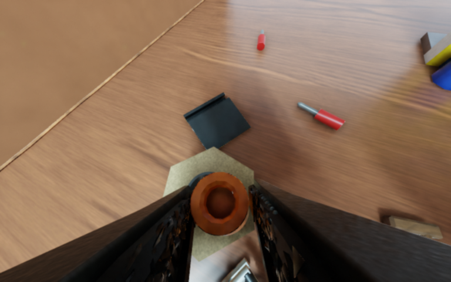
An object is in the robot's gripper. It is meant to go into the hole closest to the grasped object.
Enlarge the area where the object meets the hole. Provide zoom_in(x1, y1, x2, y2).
zoom_in(140, 110, 310, 280)
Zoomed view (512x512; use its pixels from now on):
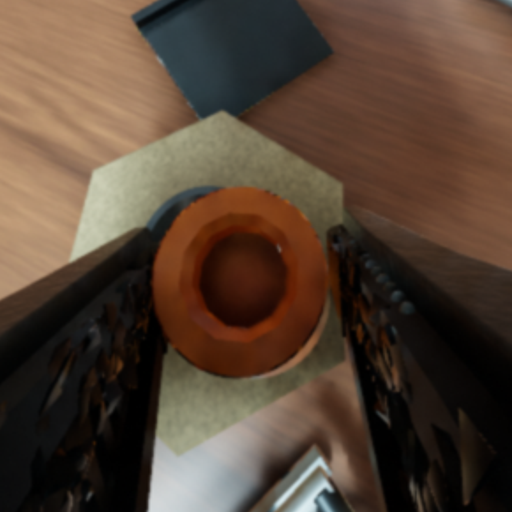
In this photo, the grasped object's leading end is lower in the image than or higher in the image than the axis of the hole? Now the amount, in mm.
9.3 mm lower
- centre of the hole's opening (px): (203, 253)
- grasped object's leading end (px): (254, 288)
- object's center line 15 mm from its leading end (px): (247, 281)
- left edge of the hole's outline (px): (144, 254)
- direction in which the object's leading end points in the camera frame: [0.07, 0.48, 0.88]
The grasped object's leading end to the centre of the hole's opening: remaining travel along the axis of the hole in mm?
Hard to tell when looking along the axis: roughly 19 to 32 mm. A side view would help.
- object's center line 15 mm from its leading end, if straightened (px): (246, 282)
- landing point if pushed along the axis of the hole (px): (262, 293)
